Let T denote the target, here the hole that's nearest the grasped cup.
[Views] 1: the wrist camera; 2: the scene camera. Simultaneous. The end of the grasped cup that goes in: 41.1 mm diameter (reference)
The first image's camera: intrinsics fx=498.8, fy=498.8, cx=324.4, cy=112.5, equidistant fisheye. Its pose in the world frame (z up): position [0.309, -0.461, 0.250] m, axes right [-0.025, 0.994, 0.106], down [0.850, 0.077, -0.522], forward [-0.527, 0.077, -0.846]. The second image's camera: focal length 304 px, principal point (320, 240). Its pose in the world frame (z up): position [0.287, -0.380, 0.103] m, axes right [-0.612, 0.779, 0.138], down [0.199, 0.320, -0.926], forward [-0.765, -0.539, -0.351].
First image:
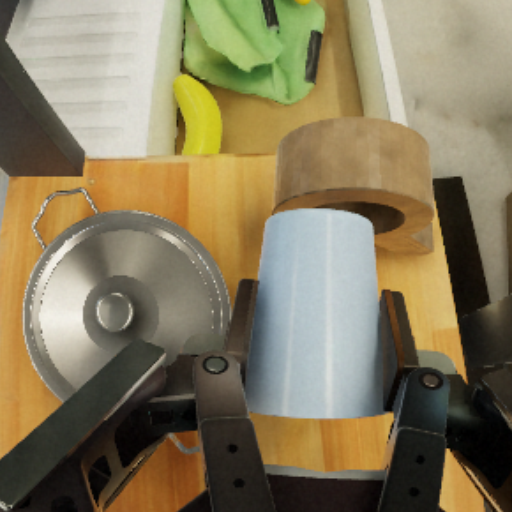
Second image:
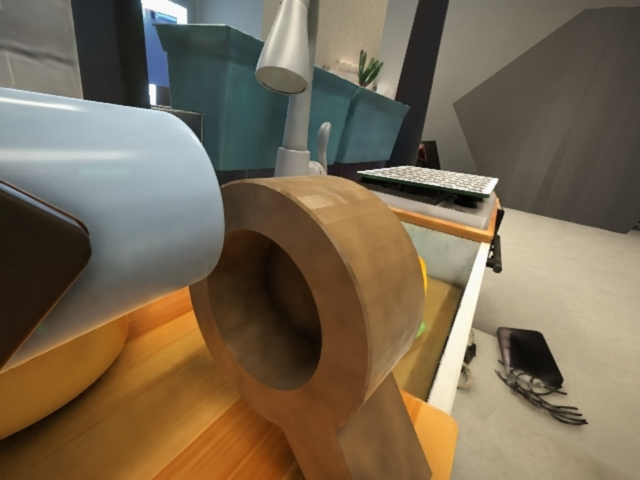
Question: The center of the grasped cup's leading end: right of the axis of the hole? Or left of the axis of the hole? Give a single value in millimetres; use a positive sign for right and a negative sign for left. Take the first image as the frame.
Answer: -13.1
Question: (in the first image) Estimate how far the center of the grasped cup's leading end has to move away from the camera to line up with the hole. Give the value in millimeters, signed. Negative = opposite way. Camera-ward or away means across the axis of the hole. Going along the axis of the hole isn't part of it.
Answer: +28.5
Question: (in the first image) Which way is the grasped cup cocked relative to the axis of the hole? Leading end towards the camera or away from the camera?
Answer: towards
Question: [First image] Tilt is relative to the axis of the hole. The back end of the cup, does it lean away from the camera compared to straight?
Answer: Yes
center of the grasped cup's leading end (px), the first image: (319, 223)
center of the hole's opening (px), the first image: (353, 220)
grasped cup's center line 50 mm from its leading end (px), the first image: (314, 365)
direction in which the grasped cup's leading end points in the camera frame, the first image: [0.02, -0.87, 0.49]
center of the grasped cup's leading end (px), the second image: (177, 200)
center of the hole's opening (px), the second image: (255, 311)
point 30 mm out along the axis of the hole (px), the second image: (130, 372)
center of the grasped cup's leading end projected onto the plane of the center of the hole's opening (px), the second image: (219, 196)
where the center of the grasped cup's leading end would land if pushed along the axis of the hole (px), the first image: (320, 194)
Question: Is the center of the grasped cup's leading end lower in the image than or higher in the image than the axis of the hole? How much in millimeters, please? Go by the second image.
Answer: higher, 31.3 mm
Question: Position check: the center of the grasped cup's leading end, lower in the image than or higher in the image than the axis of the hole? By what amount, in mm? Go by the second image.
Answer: higher, 31.3 mm
